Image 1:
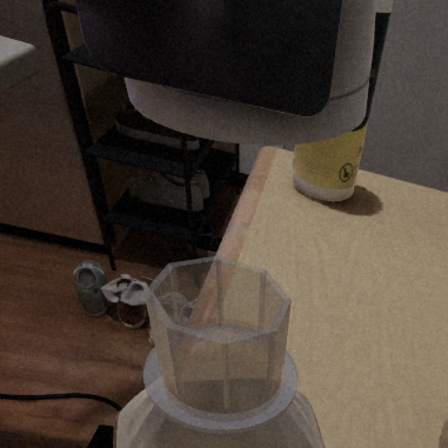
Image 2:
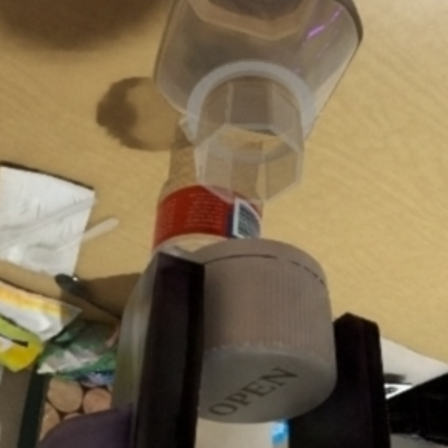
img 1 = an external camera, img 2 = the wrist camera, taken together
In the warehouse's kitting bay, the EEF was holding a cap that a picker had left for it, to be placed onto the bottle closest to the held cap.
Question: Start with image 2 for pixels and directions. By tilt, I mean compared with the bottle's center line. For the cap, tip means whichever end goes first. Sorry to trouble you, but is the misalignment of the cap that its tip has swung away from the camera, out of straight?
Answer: Yes
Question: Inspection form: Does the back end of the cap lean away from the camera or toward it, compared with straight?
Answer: The back end leans 6° toward the camera.
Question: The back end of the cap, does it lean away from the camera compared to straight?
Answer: No
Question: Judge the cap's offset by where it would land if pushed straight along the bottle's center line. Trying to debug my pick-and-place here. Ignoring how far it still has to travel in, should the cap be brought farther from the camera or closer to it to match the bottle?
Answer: Closer
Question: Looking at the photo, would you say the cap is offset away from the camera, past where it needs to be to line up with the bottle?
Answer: Yes
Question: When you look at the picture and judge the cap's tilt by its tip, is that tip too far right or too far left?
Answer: The tip is too far left.
